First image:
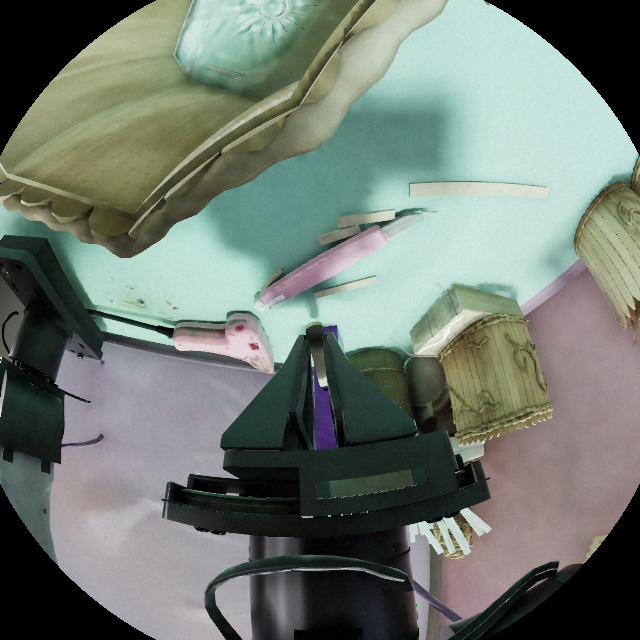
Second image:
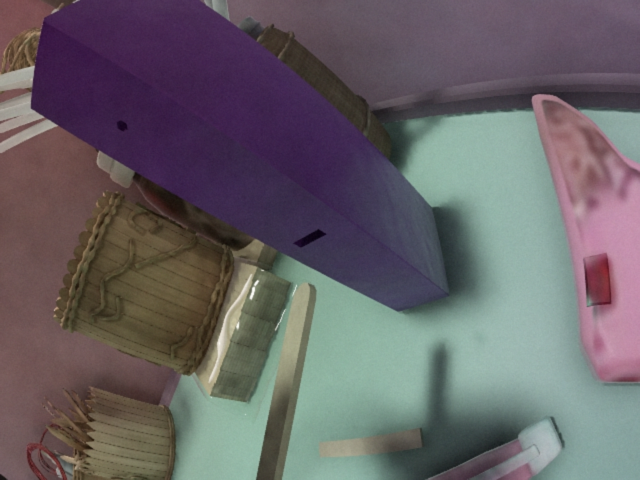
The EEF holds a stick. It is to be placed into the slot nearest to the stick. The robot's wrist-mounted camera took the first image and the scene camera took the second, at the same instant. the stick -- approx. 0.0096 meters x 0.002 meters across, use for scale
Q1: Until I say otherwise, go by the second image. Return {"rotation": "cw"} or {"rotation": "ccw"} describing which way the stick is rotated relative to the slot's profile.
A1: {"rotation": "ccw"}
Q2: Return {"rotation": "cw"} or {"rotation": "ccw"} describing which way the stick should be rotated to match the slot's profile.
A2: {"rotation": "cw"}
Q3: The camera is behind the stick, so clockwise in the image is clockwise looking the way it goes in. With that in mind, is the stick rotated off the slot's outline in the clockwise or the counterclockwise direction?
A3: It's rotated off in the counterclockwise direction.
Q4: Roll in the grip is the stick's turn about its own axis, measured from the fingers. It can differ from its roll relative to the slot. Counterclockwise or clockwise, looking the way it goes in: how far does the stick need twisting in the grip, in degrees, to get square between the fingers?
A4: clockwise, 10 degrees
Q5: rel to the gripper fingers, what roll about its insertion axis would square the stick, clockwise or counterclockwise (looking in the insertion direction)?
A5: clockwise
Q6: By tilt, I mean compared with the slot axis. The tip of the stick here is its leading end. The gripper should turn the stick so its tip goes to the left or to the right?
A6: So the tip goes to the left.
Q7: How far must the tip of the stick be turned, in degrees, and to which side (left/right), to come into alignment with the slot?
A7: 7 degrees, left
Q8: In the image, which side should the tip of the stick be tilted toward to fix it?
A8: Left
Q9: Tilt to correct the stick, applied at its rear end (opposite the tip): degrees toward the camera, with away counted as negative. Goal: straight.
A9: 6°
